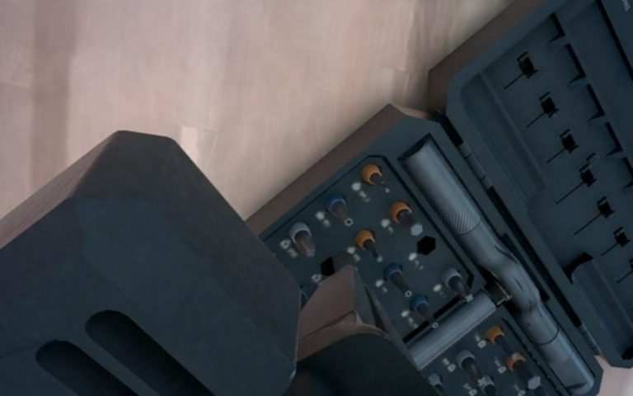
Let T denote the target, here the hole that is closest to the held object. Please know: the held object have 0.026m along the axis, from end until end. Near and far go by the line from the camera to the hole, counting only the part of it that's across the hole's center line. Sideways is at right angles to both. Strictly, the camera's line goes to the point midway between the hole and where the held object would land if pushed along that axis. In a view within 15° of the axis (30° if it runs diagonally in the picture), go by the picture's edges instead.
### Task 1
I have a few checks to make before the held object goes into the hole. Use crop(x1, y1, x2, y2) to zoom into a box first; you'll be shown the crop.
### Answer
crop(280, 190, 400, 310)
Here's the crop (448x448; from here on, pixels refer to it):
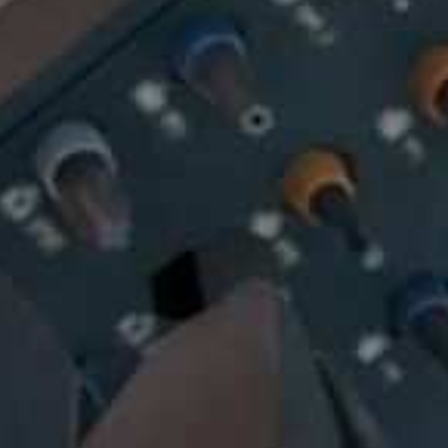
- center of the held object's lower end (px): x=232, y=257
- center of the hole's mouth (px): x=190, y=286
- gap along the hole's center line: 10.8 mm
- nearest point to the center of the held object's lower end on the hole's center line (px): x=224, y=345

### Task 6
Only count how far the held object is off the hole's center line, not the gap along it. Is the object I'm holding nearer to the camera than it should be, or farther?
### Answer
It's nearer than it should be.

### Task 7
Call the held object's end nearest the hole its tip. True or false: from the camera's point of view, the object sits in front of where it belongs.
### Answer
True
